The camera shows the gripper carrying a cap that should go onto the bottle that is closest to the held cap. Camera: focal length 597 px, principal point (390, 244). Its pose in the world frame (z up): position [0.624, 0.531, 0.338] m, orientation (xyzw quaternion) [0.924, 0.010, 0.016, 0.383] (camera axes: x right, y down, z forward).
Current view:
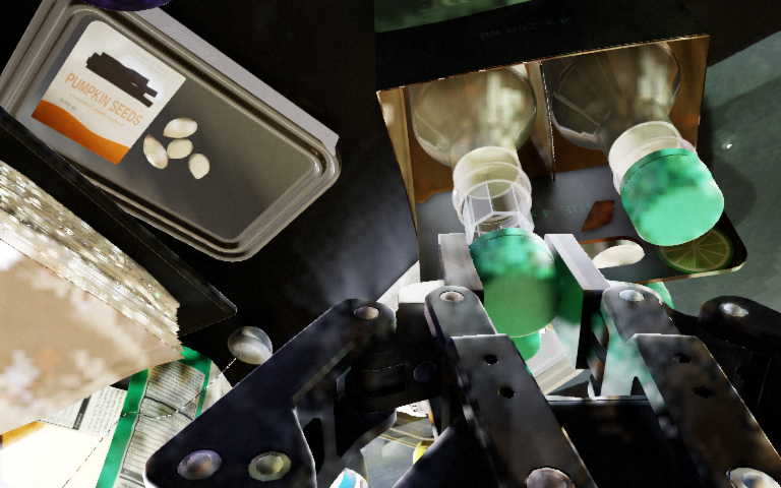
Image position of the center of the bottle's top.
(500, 235)

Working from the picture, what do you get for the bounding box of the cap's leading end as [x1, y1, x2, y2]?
[460, 227, 549, 295]

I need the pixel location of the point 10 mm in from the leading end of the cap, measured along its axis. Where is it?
(511, 286)

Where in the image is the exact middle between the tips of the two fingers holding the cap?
(502, 264)

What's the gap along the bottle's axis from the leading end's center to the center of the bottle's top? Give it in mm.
16 mm

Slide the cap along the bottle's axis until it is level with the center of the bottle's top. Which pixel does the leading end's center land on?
(496, 223)

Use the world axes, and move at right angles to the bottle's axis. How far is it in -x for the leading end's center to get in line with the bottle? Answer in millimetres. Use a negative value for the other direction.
-2

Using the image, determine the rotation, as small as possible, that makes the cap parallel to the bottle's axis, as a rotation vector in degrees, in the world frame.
[8, 1, 0]

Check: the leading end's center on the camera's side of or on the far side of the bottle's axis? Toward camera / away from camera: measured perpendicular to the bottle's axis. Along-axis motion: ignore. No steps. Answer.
camera's side

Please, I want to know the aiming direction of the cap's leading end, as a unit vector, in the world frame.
[0.02, -0.13, -0.99]

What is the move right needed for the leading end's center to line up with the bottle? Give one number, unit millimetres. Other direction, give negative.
0

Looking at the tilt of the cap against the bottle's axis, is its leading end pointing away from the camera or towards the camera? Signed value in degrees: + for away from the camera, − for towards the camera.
+7.6

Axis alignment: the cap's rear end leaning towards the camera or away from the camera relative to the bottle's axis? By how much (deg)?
7.6° towards
